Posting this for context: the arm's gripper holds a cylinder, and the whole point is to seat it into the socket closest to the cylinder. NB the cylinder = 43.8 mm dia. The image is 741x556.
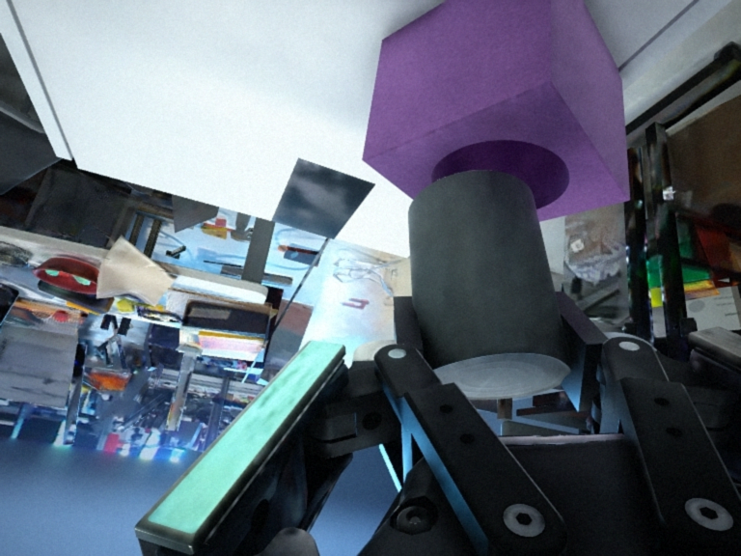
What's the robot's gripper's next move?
Tilt the cylinder's back end 10 degrees left and 6 degrees farther from the camera, pivoting on its leading end. Shift the cylinder 9 mm right. Then slide it straight in.
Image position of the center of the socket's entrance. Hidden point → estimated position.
x=498, y=182
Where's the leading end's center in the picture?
x=469, y=210
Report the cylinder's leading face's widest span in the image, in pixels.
127
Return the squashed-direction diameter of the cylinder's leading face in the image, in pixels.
74
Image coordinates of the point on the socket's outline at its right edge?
x=569, y=183
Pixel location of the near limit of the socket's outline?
x=502, y=139
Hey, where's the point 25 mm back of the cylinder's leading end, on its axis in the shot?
x=478, y=270
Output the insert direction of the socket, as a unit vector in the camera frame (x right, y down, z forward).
[0.13, -0.92, 0.37]
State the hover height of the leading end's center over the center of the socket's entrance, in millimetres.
12
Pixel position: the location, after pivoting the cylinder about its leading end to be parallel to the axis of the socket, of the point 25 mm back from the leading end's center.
x=465, y=274
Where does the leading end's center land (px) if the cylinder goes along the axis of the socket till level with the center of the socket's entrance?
x=471, y=182
